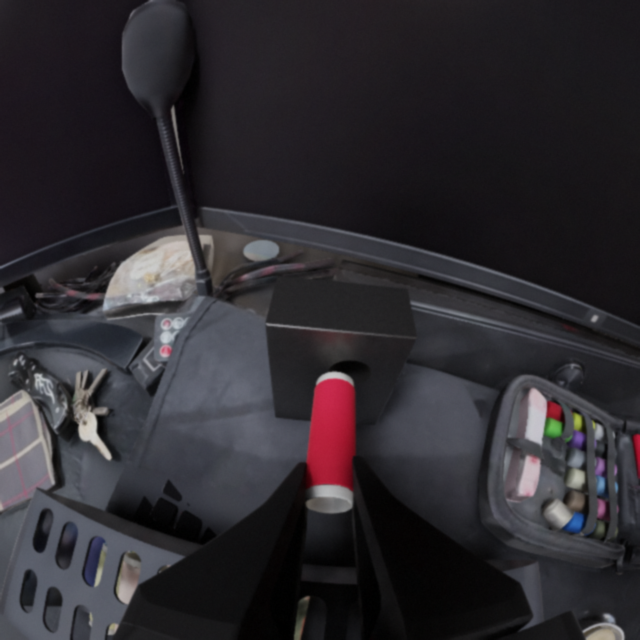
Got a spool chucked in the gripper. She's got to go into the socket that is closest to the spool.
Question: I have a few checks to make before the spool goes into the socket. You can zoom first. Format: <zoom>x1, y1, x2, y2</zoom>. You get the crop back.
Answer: <zoom>160, 300, 430, 570</zoom>
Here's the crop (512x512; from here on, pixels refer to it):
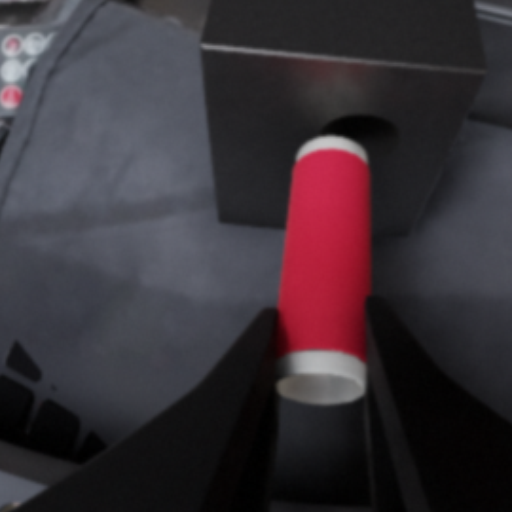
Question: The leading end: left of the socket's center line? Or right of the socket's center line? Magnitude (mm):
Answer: 7 mm left
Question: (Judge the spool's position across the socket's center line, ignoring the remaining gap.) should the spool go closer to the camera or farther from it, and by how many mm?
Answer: farther from the camera, 6 mm
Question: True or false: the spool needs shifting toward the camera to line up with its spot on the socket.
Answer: False
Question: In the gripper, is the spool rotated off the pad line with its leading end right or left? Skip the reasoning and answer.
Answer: Right
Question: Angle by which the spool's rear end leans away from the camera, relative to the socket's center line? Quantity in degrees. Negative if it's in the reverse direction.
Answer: -11
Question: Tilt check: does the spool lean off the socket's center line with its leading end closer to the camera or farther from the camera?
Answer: Farther
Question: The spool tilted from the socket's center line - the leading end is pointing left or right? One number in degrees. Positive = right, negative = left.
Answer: 0
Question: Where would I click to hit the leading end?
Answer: [332, 160]
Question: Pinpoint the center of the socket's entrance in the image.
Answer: [360, 139]
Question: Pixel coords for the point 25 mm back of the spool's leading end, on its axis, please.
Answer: [328, 246]
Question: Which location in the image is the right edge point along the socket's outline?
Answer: [401, 139]
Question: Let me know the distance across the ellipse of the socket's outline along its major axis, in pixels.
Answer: 82
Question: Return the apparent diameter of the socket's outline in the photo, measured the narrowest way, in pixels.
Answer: 46
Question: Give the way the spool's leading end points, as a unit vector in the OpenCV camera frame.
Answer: [0.07, -0.57, 0.82]
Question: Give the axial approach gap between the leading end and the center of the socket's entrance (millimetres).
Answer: 10
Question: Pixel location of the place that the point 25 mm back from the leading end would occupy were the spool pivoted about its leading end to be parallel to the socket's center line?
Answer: [327, 257]
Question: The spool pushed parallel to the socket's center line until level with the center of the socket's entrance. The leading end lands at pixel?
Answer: [333, 126]
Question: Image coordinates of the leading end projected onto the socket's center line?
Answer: [359, 172]
